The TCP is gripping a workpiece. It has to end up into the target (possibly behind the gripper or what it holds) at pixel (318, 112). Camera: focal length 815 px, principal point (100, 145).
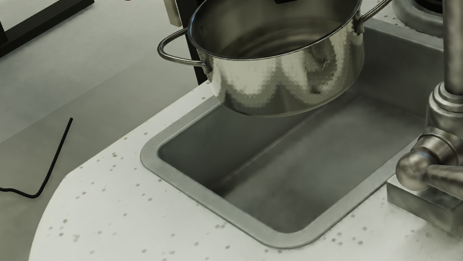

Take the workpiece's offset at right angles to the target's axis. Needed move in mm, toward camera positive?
11.3 mm

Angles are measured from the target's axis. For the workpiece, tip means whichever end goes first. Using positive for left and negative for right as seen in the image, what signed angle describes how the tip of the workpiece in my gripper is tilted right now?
-2°

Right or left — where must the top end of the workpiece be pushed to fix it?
It must be pushed to the right.

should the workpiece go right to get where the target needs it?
yes
